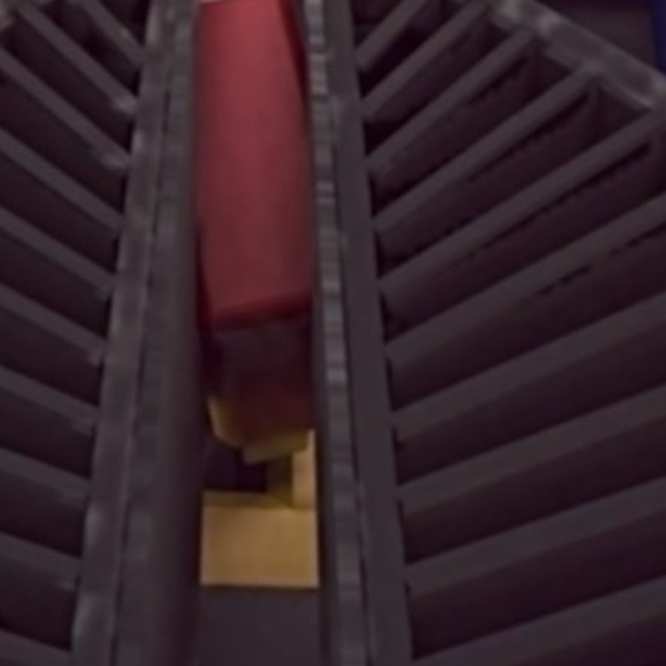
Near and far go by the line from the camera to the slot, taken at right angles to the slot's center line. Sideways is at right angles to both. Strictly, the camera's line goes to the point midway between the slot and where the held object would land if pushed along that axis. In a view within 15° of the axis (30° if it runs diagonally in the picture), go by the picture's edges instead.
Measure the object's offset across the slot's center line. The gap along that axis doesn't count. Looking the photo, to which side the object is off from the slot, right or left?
Right
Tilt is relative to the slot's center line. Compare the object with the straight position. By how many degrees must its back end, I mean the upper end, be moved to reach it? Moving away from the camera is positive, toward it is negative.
+10.8°
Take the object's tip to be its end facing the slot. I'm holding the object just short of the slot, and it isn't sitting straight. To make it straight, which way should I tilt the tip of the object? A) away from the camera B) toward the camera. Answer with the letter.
B
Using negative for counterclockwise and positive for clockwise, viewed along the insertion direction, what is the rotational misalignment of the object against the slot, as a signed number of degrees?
-12.7°
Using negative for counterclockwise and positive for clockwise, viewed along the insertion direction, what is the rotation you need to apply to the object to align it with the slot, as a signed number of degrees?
+12.7°
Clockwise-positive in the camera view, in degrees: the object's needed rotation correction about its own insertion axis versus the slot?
12.7°
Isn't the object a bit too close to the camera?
No
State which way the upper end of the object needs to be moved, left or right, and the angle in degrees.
Right, 6.4 degrees
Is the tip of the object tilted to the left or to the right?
The tip is tilted to the right.
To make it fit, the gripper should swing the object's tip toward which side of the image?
Left
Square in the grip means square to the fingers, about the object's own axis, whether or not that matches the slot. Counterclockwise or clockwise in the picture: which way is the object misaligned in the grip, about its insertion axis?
counterclockwise
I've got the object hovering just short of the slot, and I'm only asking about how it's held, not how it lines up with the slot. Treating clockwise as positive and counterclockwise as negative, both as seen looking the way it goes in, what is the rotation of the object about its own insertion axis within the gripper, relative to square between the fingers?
-12.3°
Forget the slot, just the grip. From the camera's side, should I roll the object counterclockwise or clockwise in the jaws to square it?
clockwise
